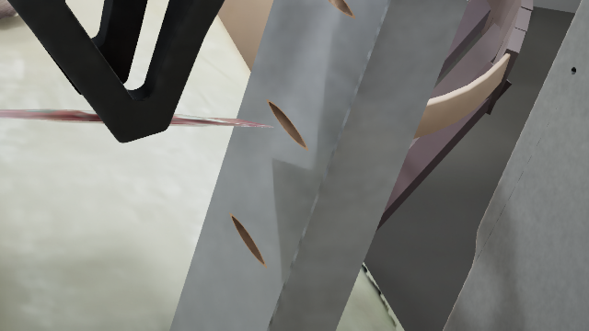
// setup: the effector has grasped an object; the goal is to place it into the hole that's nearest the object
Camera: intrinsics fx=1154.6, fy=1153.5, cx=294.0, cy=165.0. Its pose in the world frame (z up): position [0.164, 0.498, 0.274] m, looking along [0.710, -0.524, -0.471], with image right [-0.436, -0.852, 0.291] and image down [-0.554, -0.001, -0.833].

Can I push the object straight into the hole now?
Yes. It's lined up and straight, so push it straight in.
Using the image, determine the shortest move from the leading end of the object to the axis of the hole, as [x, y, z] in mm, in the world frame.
[-0.2, 0.0, -0.1]
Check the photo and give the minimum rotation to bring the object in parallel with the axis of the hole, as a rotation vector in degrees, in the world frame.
[-1, 0, 0]
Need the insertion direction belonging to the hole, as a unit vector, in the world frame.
[0.00, -1.00, 0.00]
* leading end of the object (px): x=256, y=122
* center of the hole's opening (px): x=286, y=124
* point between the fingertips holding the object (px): x=122, y=111
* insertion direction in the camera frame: [0.85, 0.00, 0.52]
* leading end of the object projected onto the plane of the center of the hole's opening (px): x=286, y=123
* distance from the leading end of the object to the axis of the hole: 0.2 mm
